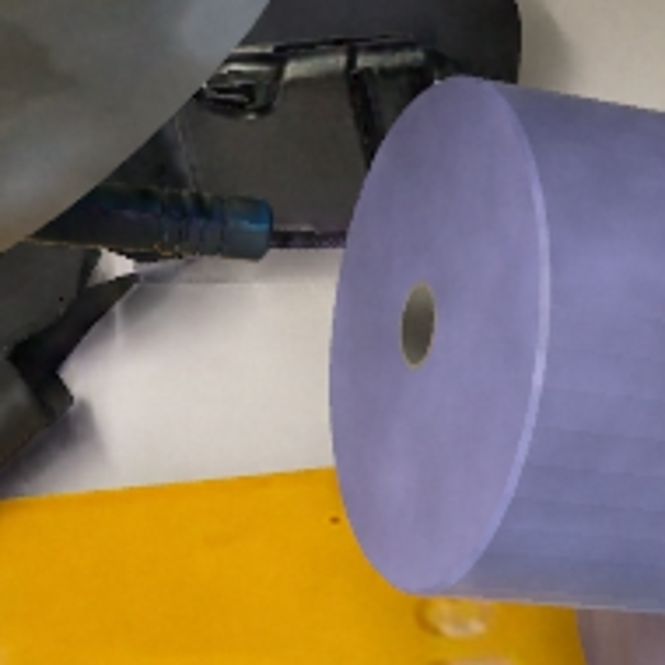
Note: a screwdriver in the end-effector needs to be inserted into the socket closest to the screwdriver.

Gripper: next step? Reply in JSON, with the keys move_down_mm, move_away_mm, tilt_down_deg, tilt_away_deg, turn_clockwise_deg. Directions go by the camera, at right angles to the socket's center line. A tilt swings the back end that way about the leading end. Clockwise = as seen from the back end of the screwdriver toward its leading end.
{"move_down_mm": 7.0, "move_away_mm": -3.6, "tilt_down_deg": -3, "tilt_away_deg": -1, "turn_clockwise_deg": 0}
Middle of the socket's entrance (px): (417,325)
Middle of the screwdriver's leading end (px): (265,230)
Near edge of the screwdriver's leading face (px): (274,230)
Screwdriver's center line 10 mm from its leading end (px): (164,220)
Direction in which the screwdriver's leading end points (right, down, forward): [0.96, 0.12, 0.25]
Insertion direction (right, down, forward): [0.95, 0.16, 0.26]
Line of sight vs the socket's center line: 67 degrees
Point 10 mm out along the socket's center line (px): (320,312)
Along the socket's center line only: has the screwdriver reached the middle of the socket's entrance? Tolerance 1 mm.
No
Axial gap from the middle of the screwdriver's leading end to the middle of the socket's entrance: 15 mm
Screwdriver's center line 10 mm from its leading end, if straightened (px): (165,215)
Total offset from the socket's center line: 8 mm
